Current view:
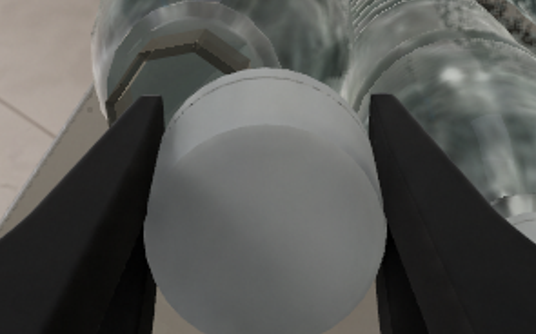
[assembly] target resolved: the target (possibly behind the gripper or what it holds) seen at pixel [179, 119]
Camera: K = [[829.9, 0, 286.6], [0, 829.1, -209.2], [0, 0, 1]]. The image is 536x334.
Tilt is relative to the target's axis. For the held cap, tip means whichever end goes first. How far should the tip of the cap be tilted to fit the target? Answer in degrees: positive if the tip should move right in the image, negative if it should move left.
+7°

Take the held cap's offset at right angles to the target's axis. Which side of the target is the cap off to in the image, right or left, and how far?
Right, 14 mm

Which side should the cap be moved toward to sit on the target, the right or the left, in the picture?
left

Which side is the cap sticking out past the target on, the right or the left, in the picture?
right

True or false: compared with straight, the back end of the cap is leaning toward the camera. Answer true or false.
false

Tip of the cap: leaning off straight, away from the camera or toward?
Toward
